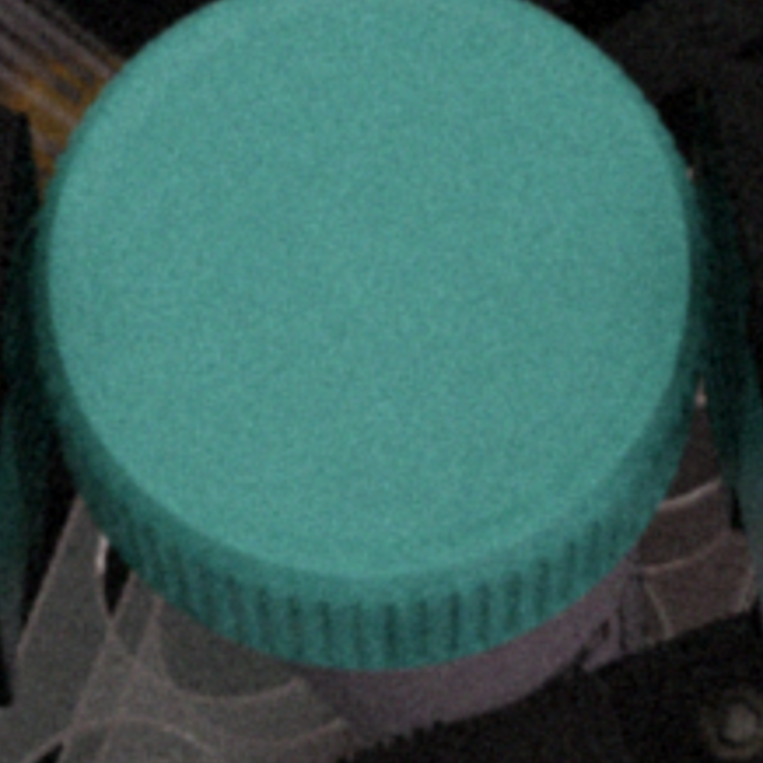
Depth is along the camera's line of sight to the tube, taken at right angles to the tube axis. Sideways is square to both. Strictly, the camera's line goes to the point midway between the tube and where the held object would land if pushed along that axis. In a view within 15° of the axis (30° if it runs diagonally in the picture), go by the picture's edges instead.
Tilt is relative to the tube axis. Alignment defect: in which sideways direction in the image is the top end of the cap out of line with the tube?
Right
